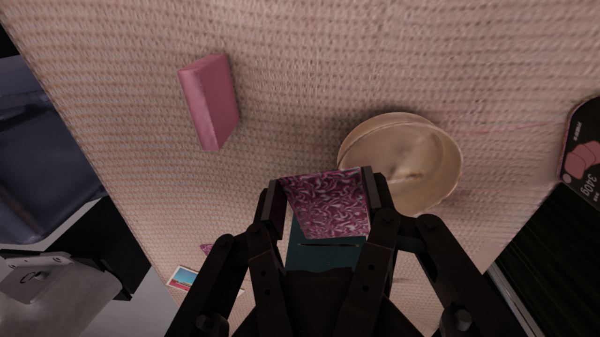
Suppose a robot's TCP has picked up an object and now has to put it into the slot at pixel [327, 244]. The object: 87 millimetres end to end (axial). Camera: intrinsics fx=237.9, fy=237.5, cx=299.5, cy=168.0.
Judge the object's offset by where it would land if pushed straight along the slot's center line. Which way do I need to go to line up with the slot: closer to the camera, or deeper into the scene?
Deeper into the scene.

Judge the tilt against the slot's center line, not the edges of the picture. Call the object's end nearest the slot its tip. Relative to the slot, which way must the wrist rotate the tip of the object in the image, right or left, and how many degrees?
Left, 8.2 degrees

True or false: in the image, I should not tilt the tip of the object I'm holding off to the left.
False

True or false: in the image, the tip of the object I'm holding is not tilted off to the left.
True

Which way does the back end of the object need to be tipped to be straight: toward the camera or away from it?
The back end needs to be tipped away from the camera.

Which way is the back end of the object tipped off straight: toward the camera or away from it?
The back end is tipped toward the camera.

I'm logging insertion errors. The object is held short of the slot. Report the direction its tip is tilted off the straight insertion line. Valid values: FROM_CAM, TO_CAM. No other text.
FROM_CAM

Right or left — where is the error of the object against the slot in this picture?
Right

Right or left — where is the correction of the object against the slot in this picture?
Left

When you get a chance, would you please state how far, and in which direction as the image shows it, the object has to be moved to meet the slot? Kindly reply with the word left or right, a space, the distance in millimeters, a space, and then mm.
left 9.2 mm
